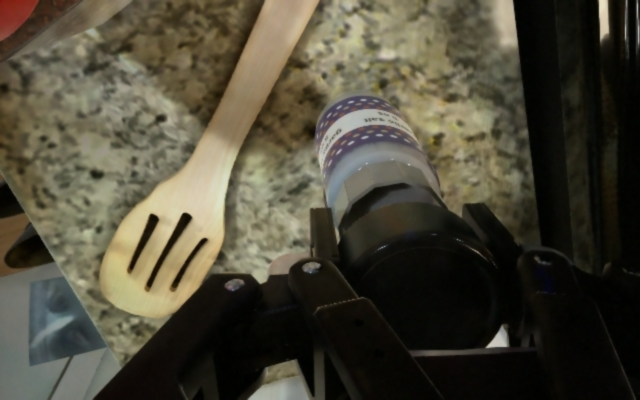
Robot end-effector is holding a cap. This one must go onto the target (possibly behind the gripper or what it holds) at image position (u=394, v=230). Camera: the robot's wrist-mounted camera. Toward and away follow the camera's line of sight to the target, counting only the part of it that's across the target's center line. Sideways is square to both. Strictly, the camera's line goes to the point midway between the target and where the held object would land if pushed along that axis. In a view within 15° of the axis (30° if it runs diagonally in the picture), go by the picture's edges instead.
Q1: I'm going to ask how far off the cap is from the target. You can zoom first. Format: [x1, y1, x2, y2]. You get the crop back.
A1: [260, 130, 500, 370]
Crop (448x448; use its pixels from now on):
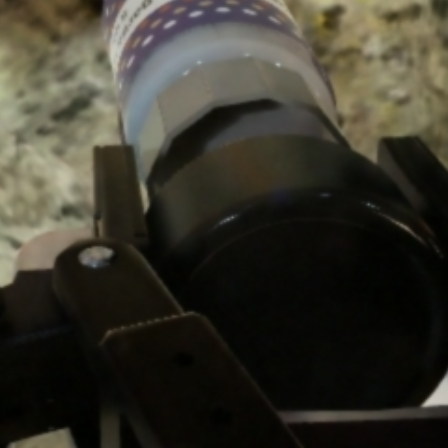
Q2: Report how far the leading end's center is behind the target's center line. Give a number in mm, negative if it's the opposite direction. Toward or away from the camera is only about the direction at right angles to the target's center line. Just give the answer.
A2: -3
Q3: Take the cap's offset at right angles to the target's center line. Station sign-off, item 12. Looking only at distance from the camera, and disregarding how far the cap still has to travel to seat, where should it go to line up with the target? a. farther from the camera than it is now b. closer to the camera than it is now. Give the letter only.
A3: a
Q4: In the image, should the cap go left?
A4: No
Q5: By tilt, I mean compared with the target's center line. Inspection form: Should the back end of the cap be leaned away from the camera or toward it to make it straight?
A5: The back end should be leaned 3° away from the camera.
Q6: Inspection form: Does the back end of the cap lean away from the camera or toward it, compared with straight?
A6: The back end leans 3° toward the camera.
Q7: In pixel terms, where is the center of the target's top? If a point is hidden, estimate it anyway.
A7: x=250, y=188
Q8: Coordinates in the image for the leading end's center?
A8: x=272, y=259
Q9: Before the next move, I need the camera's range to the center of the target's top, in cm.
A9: 18.2 cm
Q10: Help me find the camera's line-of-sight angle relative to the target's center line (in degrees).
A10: 31
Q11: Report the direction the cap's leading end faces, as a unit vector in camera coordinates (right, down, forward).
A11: [-0.04, -0.39, 0.92]
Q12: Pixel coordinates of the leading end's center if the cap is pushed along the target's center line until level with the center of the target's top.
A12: x=242, y=175
